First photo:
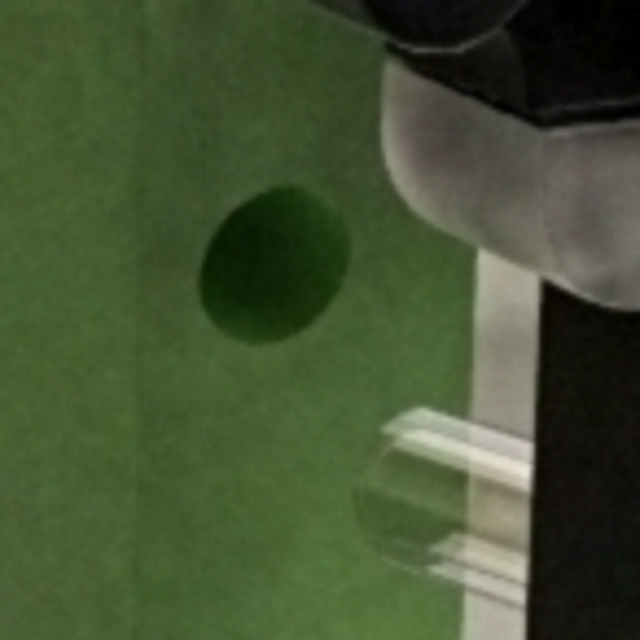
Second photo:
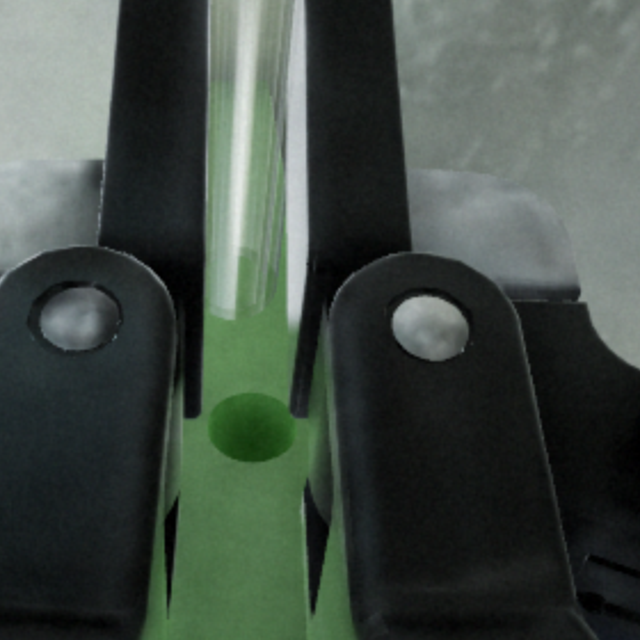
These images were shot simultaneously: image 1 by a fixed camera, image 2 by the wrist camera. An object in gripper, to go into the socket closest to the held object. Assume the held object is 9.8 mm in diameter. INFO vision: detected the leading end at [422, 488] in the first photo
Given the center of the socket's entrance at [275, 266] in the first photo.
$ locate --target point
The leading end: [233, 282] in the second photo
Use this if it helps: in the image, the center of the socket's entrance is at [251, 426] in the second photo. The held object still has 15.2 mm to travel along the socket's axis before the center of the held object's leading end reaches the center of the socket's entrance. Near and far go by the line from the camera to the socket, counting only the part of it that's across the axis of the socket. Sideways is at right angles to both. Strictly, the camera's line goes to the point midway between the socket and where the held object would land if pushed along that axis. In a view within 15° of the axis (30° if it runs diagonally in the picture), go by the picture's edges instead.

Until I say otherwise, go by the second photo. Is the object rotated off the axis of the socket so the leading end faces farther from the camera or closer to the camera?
Farther
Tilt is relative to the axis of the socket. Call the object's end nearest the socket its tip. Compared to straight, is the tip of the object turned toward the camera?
No
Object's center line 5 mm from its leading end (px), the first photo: [464, 502]
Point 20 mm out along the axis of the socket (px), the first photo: [440, 403]
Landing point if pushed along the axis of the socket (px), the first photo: [298, 383]
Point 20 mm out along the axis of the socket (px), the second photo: [258, 304]
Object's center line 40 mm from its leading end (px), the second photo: [247, 50]
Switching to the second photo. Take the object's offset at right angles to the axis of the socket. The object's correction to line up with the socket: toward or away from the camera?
Toward
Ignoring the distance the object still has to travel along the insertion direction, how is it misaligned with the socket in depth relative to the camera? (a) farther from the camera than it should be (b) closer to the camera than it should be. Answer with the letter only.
a
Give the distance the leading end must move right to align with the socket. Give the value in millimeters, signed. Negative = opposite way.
+2.9
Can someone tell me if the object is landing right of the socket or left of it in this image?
It's landing left of it.
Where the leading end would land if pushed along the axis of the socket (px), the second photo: [230, 373]
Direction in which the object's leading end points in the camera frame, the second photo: [-0.04, 0.56, 0.83]
